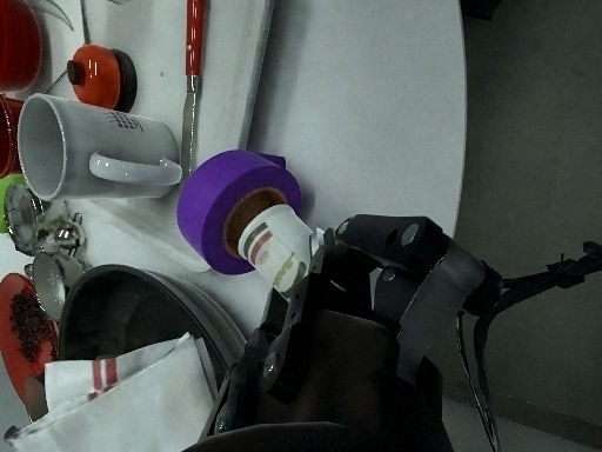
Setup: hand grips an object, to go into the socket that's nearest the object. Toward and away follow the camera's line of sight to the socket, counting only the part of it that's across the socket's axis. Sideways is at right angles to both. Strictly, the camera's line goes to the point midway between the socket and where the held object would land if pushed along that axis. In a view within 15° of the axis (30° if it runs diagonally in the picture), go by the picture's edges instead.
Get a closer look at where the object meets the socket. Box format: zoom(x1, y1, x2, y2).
zoom(190, 160, 330, 300)
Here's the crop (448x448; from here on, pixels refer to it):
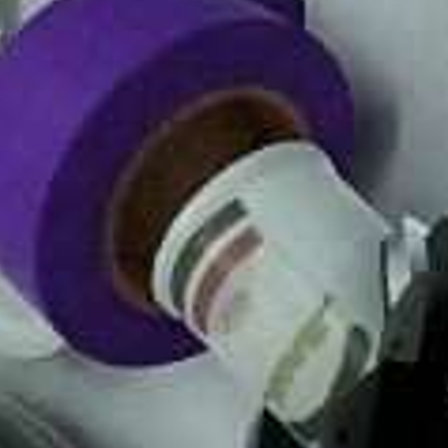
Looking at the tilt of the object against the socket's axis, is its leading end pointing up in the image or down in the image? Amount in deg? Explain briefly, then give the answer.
Leading end at [242, 227]
30 mm back along its center line: [339, 326]
If it were straight, that would be at [342, 303]
The difference has a component of 21.0 px down in the image
At about 5.35 px/mm, that's 21.0 / 5.35 = 3.9 mm
Its back end leans asin(3.9 / 30) = 7° that way, so its leading end points up in the image
So: Up, 7 deg
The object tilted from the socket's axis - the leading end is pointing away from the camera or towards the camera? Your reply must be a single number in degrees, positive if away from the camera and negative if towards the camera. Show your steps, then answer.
If it were straight, the object would be seen about 51° from end-on
It's seen about 62° from end-on
Its back end leans 62 - 51 = 11° away from the camera, so its leading end points towards the camera
So: -11
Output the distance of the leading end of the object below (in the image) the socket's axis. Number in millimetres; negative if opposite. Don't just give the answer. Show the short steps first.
Leading end at [242, 227], socket at [216, 205]
Gap along the axis ≈ 8.5 mm
Pushed straight in, it lands at [217, 208]
Its miss has a component of 2.4 px down in the image
Scale that way ≈ 4.81 px/mm
Offset = 2.4 / 4.81 = 0.5 mm
So: +0.5
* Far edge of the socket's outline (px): [272, 247]
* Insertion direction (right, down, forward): [-0.69, -0.46, 0.56]
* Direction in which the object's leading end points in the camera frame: [-0.67, -0.62, 0.41]
